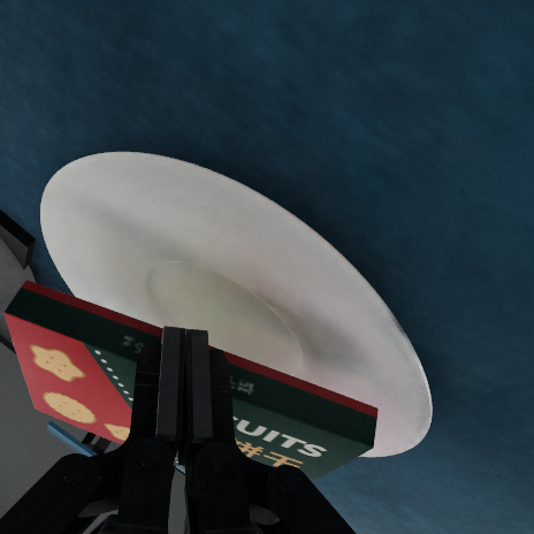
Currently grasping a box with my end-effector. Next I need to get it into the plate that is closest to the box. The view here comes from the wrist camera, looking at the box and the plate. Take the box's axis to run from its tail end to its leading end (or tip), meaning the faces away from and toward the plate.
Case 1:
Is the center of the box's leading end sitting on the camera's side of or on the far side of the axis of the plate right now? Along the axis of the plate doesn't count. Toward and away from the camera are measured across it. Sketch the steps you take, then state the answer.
Leading end at x=180, y=394, plate at x=213, y=344
Gap along the axis ≈ 33.6 mm
Pushed straight in, it lands at x=218, y=336
Its miss has a component of 9.1 px towards the camera
Scale that way ≈ 0.83 px/mm
Offset = 9.1 / 0.83 = 11.0 mm
So: camera's side
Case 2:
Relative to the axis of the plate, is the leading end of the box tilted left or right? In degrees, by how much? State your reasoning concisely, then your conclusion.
Leading end at x=180, y=394
10 mm back along its center line: x=172, y=413
If it were straight, that would be at x=168, y=412
The difference has a component of 4.4 px right
At about 2.3 px/mm, that's 4.4 / 2.3 = 1.9 mm
Its tail end leans asin(1.9 / 10) = 11° that way, so its leading end points left
So: left, 11°
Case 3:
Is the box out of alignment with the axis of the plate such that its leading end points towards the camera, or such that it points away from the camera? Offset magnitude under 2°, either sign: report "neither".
away
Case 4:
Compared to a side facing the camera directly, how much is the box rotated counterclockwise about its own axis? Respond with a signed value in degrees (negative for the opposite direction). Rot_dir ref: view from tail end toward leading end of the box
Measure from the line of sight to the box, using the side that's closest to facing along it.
1
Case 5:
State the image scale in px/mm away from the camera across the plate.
0.8
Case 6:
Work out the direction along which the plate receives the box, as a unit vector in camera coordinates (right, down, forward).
[0.50, -0.79, 0.36]
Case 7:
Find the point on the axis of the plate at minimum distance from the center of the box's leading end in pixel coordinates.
x=177, y=399
